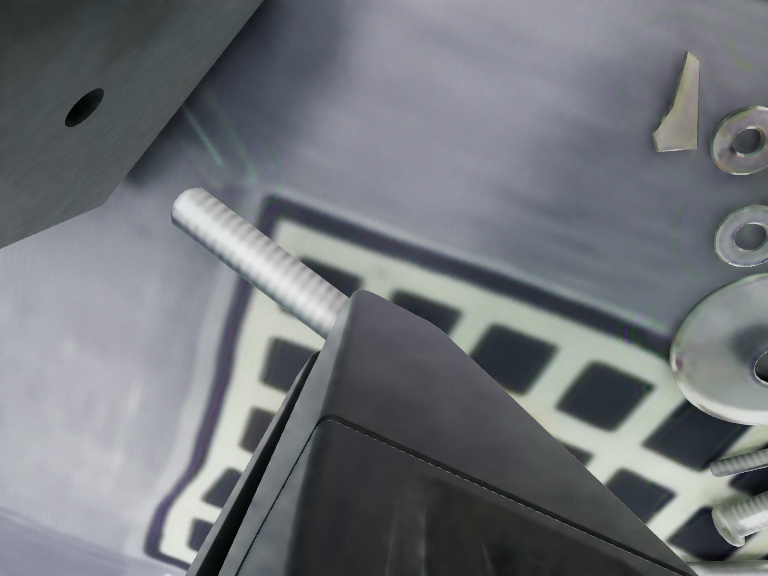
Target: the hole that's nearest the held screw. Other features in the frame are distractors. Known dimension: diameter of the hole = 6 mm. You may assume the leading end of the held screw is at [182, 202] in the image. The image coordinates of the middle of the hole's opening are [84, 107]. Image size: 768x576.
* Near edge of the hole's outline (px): [77, 101]
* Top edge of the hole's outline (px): [103, 89]
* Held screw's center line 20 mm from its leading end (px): [319, 305]
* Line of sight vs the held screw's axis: 68 degrees
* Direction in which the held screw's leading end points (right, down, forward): [-0.80, -0.60, 0.06]
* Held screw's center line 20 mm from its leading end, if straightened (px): [311, 315]
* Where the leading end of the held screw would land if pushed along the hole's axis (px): [70, 104]
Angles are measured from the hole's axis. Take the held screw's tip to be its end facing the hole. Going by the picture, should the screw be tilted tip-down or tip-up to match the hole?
tip-up
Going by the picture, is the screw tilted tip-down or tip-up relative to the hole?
tip-down
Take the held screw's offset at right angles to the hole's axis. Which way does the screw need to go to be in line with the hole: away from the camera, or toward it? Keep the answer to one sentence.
It needs to go away from the camera.
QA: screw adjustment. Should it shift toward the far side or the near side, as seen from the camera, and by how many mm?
Far side, 4 mm
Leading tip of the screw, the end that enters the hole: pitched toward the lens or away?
Away
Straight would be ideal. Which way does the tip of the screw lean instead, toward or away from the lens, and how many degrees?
Away from the lens, 15°
